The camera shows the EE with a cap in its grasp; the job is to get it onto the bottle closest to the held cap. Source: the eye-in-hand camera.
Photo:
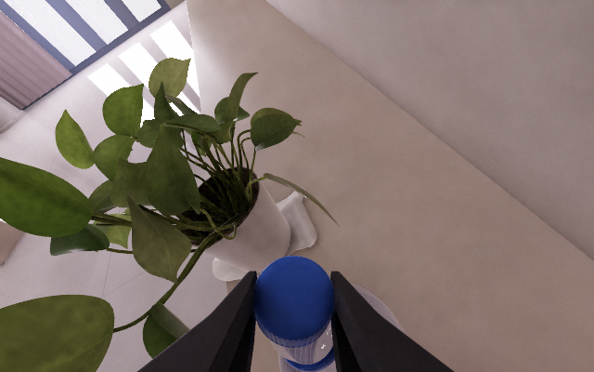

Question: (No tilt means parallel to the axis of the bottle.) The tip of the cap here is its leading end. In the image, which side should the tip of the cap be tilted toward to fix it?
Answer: Right
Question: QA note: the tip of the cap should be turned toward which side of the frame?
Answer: Right
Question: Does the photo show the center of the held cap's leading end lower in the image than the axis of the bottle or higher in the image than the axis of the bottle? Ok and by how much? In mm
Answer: 4.5 mm higher
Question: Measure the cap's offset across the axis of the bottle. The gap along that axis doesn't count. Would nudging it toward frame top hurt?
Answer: Yes
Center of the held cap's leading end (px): (293, 303)
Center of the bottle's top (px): (296, 322)
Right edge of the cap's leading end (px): (332, 303)
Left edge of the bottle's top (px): (268, 325)
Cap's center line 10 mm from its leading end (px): (293, 295)
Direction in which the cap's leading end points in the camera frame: [-0.03, 0.60, 0.80]
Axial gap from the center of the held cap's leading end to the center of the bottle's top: 8.6 mm
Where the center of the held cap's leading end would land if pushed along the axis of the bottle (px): (302, 309)
